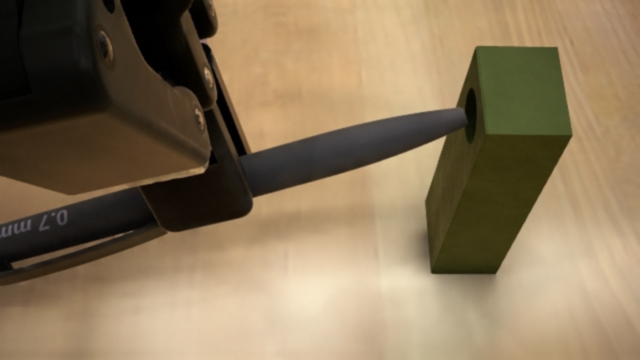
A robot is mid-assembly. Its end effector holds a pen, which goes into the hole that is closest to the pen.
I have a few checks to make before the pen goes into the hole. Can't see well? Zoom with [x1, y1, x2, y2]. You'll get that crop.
[310, 10, 540, 240]
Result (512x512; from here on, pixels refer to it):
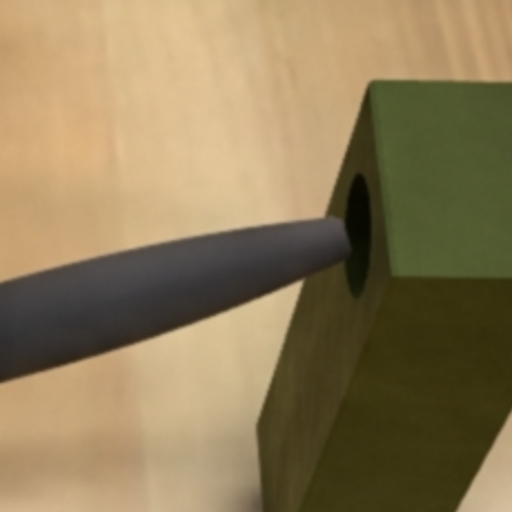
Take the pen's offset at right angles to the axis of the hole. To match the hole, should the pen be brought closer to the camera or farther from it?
Farther
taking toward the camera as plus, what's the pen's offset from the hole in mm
+7.9 mm
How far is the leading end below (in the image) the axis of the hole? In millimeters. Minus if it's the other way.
0.0
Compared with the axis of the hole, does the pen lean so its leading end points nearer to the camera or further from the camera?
nearer
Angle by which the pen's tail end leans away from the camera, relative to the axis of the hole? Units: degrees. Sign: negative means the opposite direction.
11
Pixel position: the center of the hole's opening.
x=357, y=236
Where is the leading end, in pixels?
x=347, y=235
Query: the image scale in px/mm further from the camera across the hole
2.0
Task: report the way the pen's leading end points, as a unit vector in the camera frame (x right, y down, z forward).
[0.95, -0.27, -0.15]
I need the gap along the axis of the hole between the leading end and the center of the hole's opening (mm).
2.7
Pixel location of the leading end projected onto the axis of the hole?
x=331, y=235
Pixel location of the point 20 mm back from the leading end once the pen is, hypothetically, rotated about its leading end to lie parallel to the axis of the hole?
x=149, y=233
